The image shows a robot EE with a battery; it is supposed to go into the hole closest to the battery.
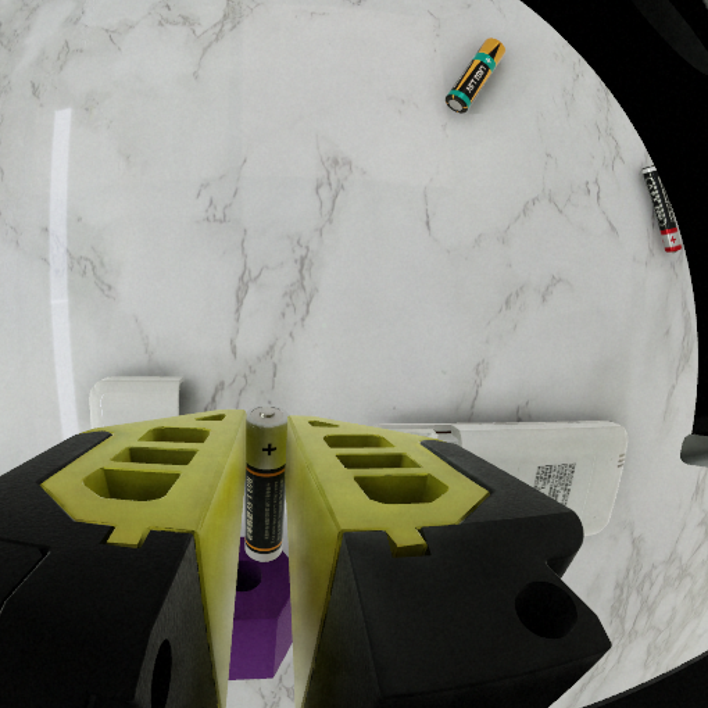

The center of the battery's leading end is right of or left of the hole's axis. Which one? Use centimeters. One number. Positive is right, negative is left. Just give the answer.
+0.6
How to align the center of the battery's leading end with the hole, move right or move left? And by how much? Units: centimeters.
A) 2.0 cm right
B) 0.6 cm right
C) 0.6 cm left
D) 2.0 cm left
C
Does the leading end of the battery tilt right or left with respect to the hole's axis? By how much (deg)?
1 degree left
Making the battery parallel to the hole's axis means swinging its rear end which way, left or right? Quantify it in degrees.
1 degree left
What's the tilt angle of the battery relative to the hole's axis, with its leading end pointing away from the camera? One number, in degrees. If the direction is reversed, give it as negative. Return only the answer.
-5
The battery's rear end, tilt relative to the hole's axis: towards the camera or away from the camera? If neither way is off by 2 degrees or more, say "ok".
away
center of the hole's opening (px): [242, 575]
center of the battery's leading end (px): [263, 549]
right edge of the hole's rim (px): [262, 575]
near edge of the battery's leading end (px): [264, 563]
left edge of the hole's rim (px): [223, 575]
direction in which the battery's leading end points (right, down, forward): [-0.02, 0.90, 0.44]
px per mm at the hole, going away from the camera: 2.7
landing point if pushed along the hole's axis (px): [263, 573]
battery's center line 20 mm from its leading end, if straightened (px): [264, 501]
